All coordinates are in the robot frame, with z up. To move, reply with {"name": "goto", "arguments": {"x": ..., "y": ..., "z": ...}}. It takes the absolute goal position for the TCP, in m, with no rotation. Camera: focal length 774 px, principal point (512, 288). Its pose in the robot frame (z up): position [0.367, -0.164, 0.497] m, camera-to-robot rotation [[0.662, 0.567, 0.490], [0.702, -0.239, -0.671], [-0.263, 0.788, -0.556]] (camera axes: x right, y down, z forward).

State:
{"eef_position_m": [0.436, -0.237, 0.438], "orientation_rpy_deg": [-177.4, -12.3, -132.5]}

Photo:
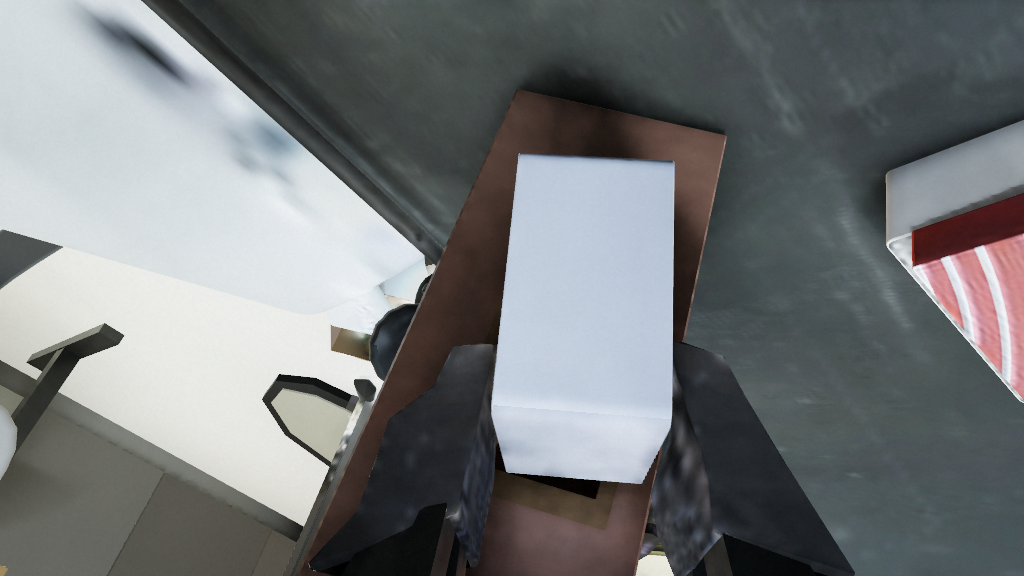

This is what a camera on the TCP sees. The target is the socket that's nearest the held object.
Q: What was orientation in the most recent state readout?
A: [-177.4, -12.3, -132.5]

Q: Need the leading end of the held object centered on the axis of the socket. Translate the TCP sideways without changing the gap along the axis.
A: {"name": "goto", "arguments": {"x": 0.433, "y": -0.240, "z": 0.437}}
